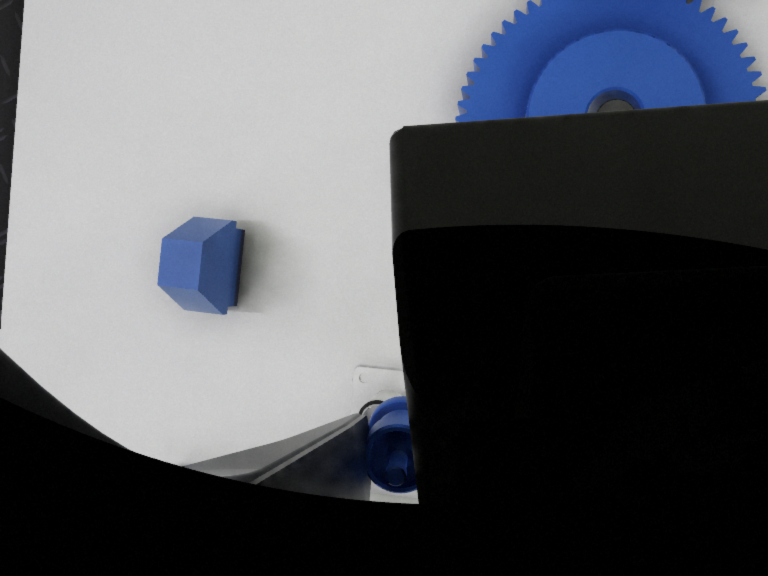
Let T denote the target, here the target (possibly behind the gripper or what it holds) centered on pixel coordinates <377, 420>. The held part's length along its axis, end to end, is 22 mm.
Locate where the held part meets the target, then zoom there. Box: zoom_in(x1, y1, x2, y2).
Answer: zoom_in(310, 350, 470, 510)
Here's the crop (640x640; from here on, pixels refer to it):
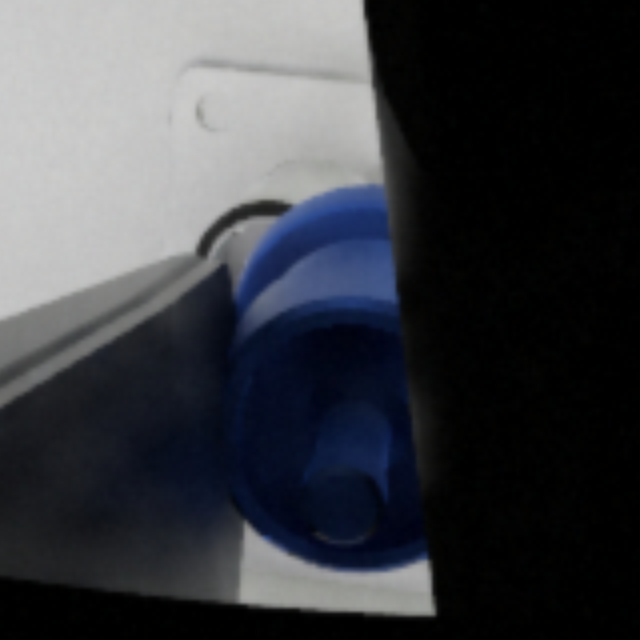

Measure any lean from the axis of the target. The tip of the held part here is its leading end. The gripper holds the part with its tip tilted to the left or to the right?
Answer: The tip is tilted to the left.

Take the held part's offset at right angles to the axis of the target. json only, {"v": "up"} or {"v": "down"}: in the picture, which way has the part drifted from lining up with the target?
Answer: {"v": "down"}

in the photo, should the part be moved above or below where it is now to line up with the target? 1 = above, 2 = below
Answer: 1

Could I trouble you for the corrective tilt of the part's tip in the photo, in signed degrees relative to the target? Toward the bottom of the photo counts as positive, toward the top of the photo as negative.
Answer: +9°

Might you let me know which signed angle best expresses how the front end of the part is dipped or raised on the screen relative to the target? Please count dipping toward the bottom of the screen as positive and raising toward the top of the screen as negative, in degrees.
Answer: -9°
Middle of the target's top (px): (268, 283)
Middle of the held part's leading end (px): (376, 318)
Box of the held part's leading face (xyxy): [235, 182, 519, 451]
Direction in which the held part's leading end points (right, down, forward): [0.10, -0.17, 0.98]
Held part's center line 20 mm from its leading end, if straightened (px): (315, 412)
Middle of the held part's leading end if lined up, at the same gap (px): (264, 287)
